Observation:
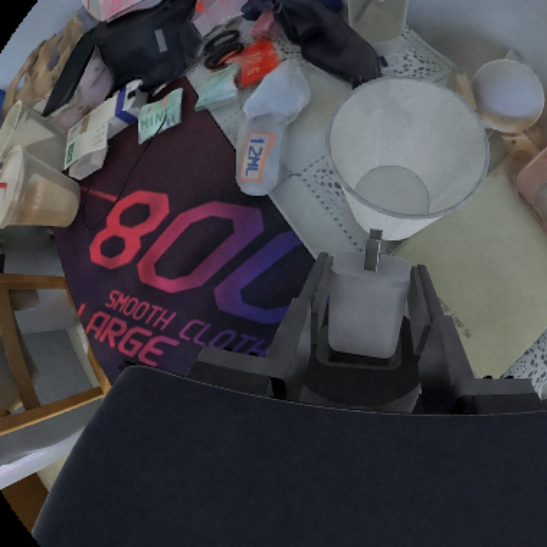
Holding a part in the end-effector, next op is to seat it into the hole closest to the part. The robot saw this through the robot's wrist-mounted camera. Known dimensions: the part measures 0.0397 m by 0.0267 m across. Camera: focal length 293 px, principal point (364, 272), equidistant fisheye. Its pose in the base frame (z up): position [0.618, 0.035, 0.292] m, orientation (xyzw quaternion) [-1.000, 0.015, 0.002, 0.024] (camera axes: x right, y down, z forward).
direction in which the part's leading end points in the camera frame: [-0.08, 0.85, 0.52]
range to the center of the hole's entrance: 18.5 cm
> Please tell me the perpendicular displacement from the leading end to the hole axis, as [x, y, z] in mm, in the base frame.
[-1.7, 1.3, -1.5]
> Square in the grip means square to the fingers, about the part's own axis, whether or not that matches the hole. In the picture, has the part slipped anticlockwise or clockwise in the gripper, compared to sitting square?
clockwise
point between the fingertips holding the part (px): (370, 274)
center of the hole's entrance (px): (359, 345)
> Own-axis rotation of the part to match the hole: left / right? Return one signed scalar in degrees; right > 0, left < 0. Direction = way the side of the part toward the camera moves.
5
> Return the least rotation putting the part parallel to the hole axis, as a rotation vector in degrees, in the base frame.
[1, -1, 1]
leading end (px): (363, 341)
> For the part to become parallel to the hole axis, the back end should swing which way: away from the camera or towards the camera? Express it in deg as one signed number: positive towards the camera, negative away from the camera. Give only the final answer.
1
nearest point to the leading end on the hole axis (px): (360, 338)
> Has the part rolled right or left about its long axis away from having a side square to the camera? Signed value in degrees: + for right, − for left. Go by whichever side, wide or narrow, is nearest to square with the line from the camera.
-3
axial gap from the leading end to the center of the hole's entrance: 6 mm
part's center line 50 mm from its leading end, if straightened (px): (369, 271)
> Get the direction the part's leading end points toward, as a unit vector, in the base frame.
[-0.11, -0.82, -0.56]
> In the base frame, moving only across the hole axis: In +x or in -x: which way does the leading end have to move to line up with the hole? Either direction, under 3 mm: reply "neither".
neither
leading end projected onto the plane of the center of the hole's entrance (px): (362, 347)
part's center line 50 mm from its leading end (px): (371, 270)
